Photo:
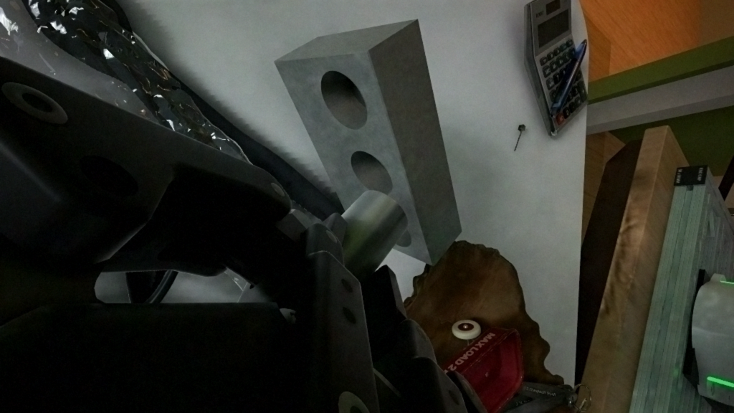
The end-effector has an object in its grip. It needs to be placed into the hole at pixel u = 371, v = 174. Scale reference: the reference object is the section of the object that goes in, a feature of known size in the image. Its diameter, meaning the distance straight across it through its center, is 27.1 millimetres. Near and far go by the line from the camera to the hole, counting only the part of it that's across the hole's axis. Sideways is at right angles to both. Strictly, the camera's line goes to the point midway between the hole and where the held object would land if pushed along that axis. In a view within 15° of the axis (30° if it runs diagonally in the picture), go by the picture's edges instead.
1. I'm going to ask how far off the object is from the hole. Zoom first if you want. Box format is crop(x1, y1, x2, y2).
crop(310, 70, 520, 280)
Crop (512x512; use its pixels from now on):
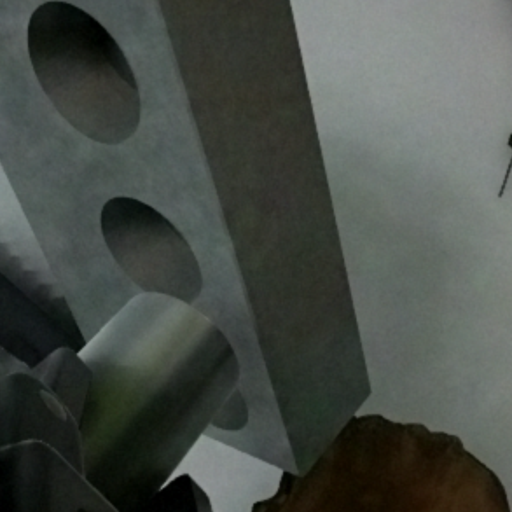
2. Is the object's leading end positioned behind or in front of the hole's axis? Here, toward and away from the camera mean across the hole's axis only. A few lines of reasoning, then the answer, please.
Leading end at [182, 344], hole at [149, 253]
Gap along the axis ≈ 17.6 mm
Pushed straight in, it lands at [236, 290]
Its miss has a component of 37.5 px toward the viewer
Scale that way ≈ 2.49 px/mm
Offset = 37.5 / 2.49 = 15.1 mm
So: in front
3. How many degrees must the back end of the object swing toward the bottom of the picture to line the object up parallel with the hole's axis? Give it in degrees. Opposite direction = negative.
-3
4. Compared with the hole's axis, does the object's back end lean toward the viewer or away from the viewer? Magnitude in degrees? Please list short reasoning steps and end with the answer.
Leading end at [182, 344]
30 mm back along its center line: [87, 454]
If it were straight, that would be at [77, 449]
The difference has a component of 3.7 px toward the viewer
At about 1.76 px/mm, that's 3.7 / 1.76 = 2.1 mm
Its back end leans asin(2.1 / 30) = 4° that way, so its leading end points away from the viewer
So: toward, 4°
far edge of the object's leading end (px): [156, 365]
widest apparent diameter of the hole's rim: 133 px
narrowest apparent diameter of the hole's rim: 67 px
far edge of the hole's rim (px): [128, 276]
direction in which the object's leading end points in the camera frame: [0.58, -0.64, 0.50]
